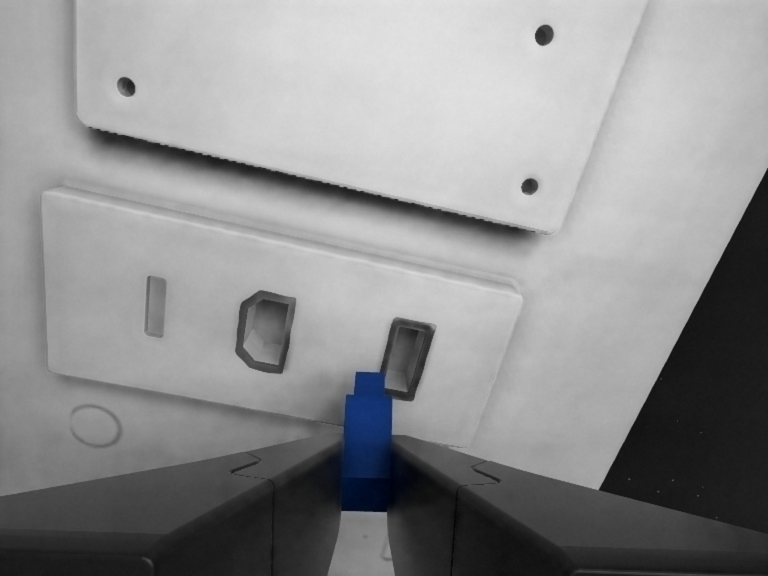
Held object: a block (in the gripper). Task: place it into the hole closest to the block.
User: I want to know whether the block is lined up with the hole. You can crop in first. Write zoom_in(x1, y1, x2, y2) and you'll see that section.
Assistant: zoom_in(230, 290, 500, 560)
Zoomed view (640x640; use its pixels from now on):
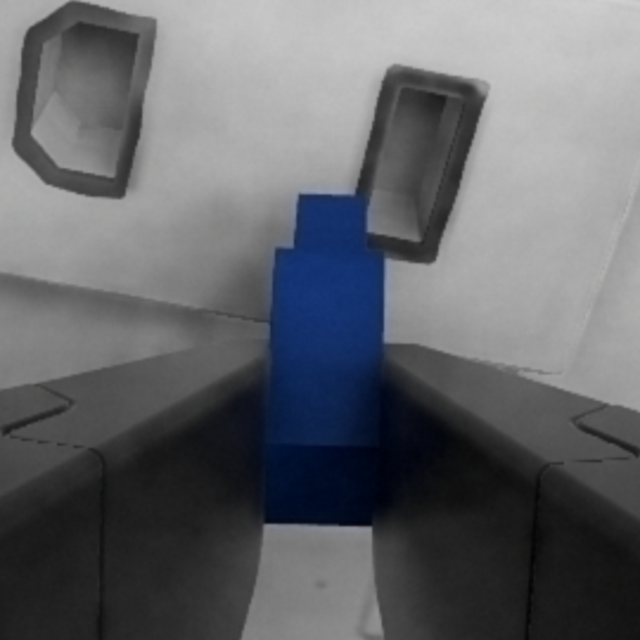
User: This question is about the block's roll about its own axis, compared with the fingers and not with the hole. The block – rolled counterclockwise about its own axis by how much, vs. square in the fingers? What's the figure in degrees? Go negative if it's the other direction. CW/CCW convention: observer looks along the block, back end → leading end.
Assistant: 0
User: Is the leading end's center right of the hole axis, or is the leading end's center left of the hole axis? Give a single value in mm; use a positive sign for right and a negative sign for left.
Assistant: -9.3
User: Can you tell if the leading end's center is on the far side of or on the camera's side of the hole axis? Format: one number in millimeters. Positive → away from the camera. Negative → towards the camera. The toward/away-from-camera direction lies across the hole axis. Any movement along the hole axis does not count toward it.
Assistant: +4.8
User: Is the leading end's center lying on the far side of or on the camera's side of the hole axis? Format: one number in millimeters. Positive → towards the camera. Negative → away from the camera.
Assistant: -4.8
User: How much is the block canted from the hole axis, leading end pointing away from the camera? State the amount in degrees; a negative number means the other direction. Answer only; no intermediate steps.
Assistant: -7
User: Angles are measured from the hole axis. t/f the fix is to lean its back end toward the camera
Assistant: true
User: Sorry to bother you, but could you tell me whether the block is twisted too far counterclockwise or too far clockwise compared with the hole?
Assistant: Counterclockwise
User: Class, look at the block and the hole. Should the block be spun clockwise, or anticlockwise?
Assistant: clockwise
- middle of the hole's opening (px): [412, 168]
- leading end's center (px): [329, 265]
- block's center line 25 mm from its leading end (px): [321, 474]
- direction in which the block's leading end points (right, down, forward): [0.00, -0.46, 0.89]
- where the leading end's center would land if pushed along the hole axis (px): [331, 208]
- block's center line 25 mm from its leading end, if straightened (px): [323, 449]
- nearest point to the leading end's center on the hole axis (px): [418, 223]
